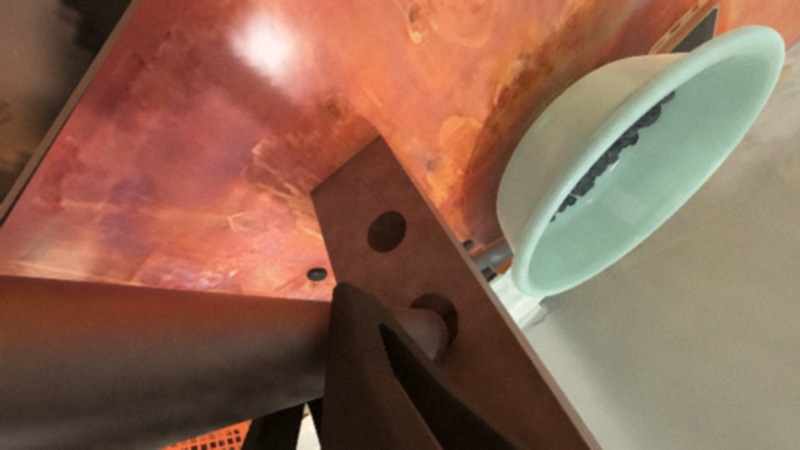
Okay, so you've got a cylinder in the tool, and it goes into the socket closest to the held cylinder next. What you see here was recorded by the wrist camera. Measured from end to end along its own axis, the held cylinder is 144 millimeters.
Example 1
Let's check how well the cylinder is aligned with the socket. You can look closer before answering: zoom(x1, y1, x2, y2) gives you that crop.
zoom(340, 260, 510, 430)
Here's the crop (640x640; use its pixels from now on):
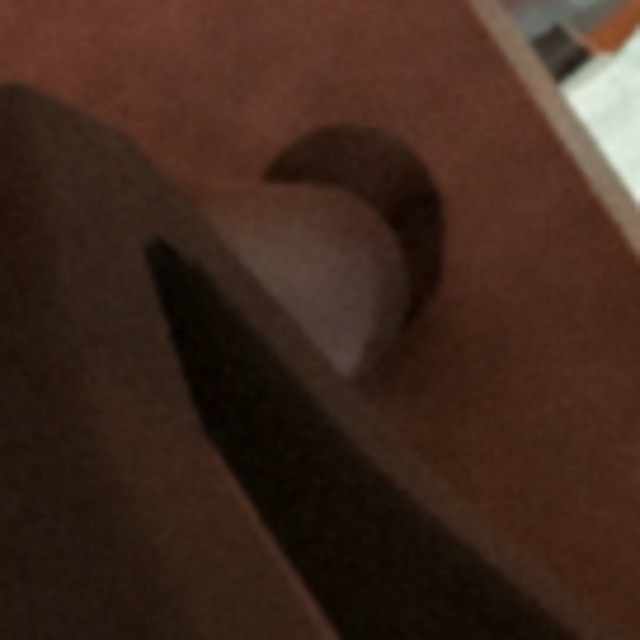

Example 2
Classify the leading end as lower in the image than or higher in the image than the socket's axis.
lower

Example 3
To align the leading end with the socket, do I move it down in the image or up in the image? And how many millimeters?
up, 6.4 mm

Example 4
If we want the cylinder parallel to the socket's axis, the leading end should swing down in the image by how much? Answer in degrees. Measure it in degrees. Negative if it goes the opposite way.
9

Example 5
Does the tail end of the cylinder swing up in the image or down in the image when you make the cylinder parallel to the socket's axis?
up

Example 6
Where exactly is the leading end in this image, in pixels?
(319, 281)

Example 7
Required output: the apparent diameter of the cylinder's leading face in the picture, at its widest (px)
197 px

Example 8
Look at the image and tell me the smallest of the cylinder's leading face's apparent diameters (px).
170 px

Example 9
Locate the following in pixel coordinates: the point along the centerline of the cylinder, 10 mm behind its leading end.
(286, 285)

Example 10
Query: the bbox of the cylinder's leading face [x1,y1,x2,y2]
[236, 186, 408, 382]

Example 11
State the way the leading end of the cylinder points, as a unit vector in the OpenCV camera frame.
[0.44, 0.27, 0.85]

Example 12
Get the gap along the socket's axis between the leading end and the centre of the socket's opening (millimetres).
4.1 mm

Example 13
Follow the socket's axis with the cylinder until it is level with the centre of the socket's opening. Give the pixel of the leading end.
(333, 287)
